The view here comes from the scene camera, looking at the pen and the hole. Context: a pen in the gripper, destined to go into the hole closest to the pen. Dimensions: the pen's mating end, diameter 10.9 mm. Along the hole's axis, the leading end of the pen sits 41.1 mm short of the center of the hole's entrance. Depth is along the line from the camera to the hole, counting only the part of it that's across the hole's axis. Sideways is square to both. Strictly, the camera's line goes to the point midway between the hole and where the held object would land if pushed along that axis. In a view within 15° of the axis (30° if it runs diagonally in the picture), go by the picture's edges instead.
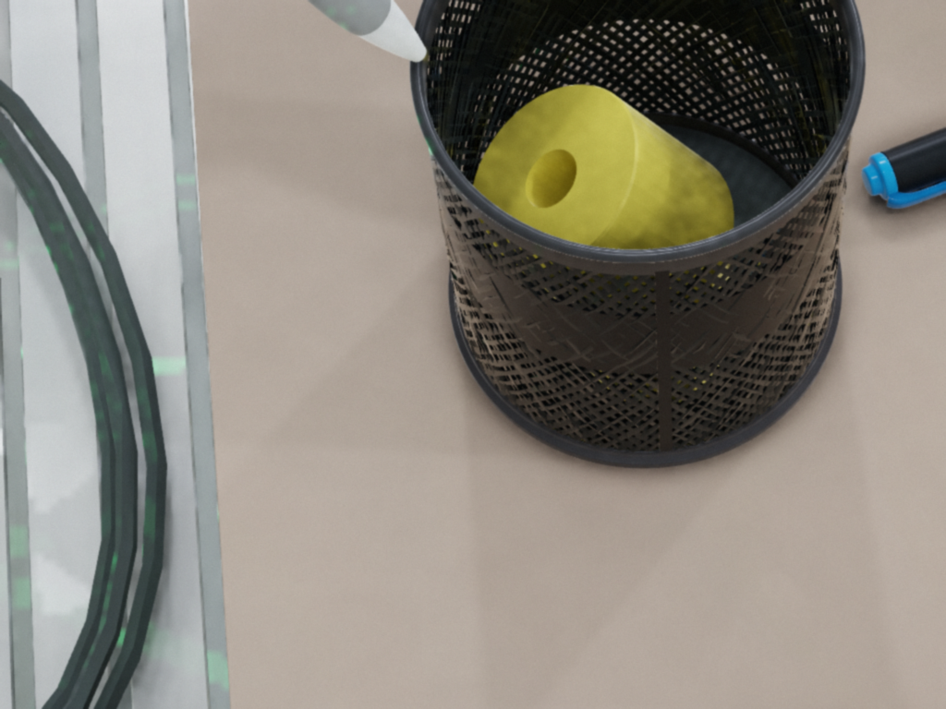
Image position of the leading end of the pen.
(419, 54)

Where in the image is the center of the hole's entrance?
(550, 178)

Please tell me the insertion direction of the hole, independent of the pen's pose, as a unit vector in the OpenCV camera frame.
[0.62, 0.36, 0.70]

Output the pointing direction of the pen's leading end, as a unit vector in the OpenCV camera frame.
[0.55, 0.40, 0.73]

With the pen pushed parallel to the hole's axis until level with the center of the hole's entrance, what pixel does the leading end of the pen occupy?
(554, 146)

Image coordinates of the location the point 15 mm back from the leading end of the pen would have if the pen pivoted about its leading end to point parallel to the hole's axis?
(366, 18)

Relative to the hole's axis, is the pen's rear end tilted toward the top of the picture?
yes

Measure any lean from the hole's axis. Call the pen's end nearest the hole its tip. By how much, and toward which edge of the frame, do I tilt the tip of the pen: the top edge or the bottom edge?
4° toward the top edge

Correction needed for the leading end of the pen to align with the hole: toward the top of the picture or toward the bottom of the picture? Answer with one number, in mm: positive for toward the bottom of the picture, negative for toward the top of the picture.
5.4

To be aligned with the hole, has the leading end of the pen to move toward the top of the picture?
no

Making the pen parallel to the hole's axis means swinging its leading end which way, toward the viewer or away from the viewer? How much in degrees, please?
toward, 2°

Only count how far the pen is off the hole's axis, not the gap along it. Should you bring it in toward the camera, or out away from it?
In toward the camera

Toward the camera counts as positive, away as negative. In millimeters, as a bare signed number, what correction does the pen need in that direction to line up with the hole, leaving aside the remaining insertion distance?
4.1
